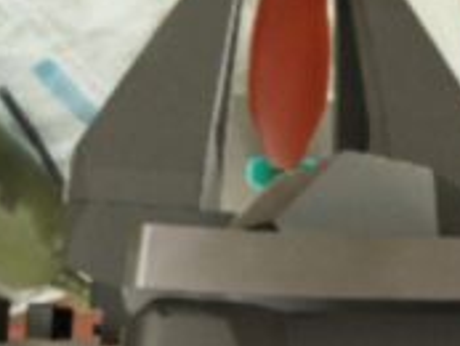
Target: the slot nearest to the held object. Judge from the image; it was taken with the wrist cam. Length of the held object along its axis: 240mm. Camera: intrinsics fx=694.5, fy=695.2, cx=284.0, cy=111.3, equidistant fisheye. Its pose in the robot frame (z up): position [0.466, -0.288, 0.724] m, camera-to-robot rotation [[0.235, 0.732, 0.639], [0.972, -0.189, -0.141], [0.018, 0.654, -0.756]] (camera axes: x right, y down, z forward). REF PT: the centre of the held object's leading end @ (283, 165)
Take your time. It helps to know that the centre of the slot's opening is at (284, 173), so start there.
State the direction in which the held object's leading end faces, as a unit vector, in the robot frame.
[0.93, -0.25, -0.28]
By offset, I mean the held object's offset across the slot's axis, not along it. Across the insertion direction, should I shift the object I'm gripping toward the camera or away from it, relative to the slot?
I should shift it away from the camera.
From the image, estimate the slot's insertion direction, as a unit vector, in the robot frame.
[0.89, -0.33, -0.31]
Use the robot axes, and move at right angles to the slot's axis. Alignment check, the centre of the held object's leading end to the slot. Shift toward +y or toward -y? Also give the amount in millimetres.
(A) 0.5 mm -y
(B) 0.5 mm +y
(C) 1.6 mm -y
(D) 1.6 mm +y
D
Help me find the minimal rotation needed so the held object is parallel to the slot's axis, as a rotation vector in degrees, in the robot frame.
[-1, 2, -5]
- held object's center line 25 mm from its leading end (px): (285, 126)
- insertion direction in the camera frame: [-0.11, 0.51, 0.85]
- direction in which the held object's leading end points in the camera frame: [-0.03, 0.55, 0.84]
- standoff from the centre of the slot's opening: 10.9 mm
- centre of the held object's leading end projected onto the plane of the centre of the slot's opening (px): (279, 178)
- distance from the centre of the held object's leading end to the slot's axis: 2.5 mm
